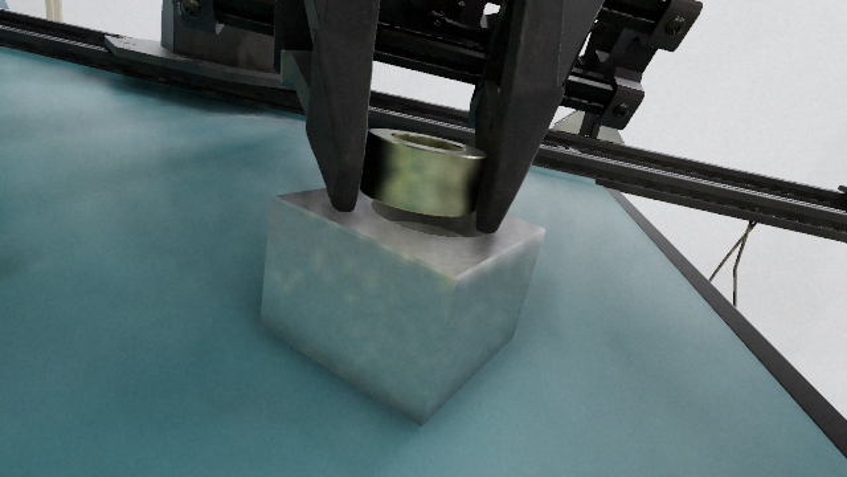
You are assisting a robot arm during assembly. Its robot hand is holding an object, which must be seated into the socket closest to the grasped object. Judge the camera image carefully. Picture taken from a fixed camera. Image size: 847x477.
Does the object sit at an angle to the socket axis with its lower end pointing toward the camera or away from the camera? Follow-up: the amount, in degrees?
Toward, 2°

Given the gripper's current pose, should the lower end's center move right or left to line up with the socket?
Right

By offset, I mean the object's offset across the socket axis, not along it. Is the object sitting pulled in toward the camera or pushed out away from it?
Pulled in toward the camera, 4 mm.

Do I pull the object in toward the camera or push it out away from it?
Push it out away from the camera, 4 mm.
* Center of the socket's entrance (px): [432, 213]
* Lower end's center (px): [417, 197]
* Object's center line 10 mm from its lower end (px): [426, 151]
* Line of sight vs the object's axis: 77°

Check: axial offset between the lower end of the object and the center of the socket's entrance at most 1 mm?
No
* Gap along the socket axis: 4 mm
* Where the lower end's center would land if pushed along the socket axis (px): [413, 214]
